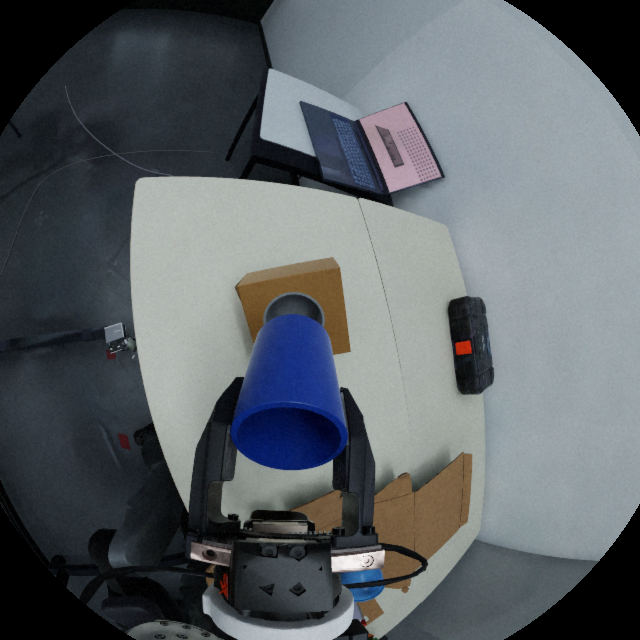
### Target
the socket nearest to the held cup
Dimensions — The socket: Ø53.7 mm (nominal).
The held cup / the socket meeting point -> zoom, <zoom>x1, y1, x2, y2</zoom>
<zoom>140, 180, 440, 480</zoom>
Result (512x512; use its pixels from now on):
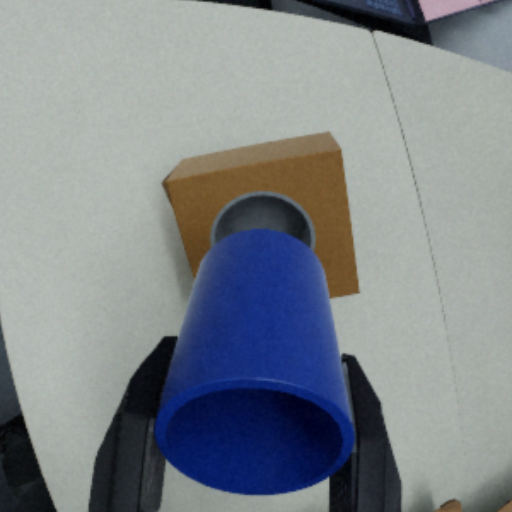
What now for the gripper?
Tilt the held cup's tail end 2.0 degrees nearer to the camera, pivoting on its leading end. Move the held cup 15 mm further from the camera. Then slide it straight in.
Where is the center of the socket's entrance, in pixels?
(262, 241)
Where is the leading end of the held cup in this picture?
(261, 287)
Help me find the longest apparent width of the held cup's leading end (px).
130
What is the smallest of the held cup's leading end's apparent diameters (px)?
109
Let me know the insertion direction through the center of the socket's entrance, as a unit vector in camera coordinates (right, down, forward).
[-0.08, -0.41, 0.91]
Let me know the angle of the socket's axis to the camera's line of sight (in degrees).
24.8
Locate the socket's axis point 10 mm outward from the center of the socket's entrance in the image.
(262, 249)
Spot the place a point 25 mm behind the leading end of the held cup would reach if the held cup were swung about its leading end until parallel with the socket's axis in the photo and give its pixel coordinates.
(260, 326)
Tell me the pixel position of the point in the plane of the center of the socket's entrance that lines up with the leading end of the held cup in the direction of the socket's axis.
(263, 215)
